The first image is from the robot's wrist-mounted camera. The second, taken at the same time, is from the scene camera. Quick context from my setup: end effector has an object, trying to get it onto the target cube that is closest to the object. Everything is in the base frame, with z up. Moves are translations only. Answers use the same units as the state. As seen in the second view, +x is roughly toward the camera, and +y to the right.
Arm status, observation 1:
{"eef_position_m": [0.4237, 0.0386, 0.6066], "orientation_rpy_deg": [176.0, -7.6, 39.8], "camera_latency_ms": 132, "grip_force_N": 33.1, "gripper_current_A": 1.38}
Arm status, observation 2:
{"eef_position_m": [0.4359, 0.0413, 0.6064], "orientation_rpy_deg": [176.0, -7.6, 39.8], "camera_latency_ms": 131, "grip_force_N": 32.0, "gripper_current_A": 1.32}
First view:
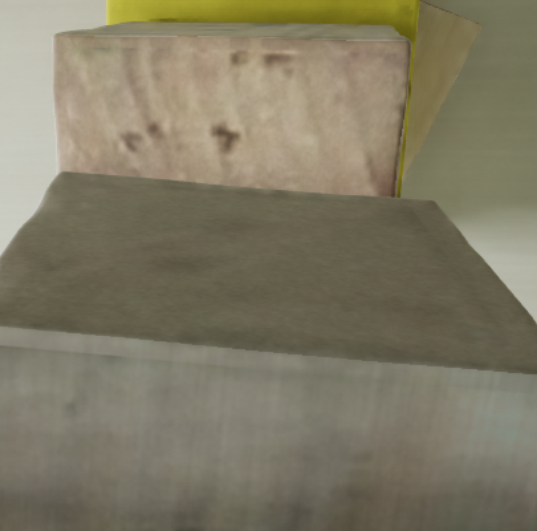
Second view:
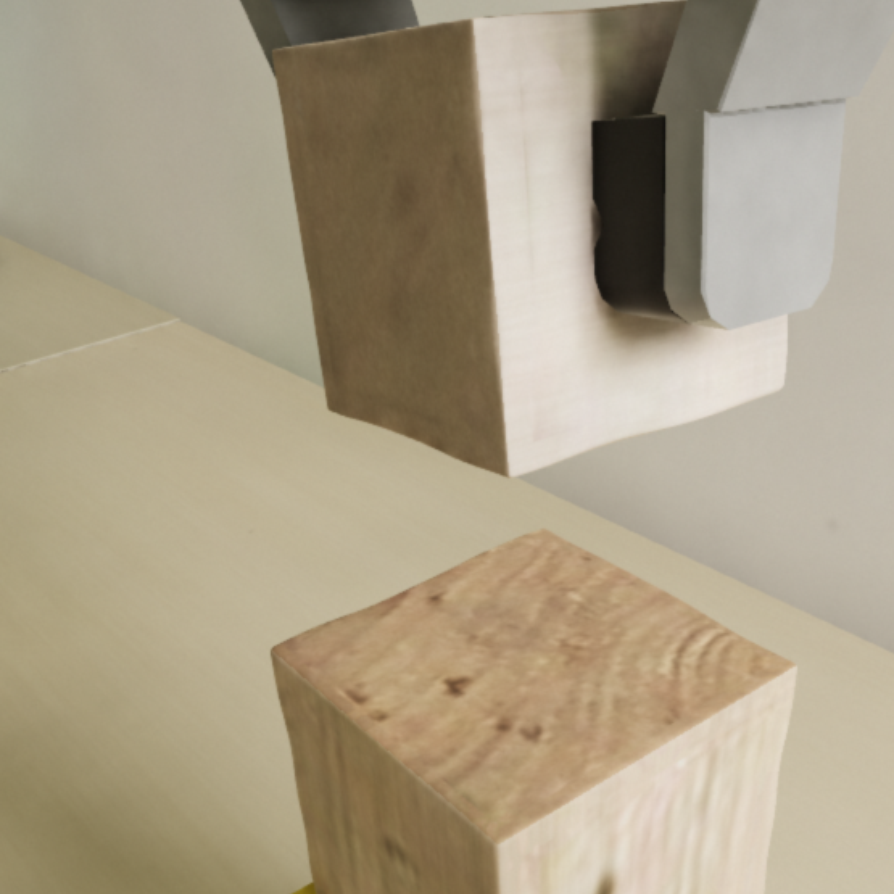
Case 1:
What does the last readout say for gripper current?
1.32 A
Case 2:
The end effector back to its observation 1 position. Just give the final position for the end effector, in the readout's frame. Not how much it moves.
[0.4237, 0.0386, 0.6066]
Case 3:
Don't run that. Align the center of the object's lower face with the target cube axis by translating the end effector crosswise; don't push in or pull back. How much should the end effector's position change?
[0.0096, -0.0032, 0.0000]
